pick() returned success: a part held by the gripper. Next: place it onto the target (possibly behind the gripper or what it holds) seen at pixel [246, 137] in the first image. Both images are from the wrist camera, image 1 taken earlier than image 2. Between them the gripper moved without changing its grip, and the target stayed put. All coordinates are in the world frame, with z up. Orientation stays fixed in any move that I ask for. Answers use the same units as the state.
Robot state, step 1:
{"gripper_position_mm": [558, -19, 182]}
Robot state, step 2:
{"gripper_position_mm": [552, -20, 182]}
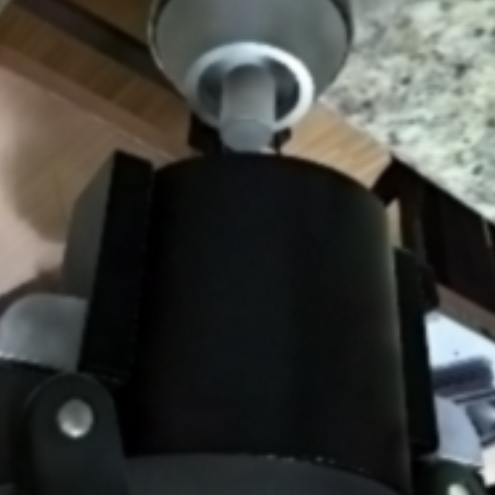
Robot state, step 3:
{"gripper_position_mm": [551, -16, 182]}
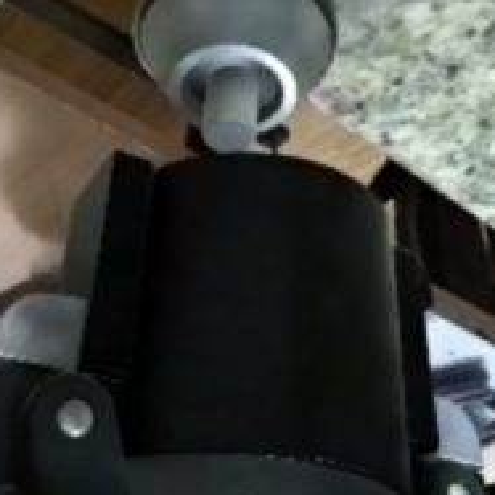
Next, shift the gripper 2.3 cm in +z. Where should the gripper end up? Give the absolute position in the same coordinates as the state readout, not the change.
[551, -16, 205]
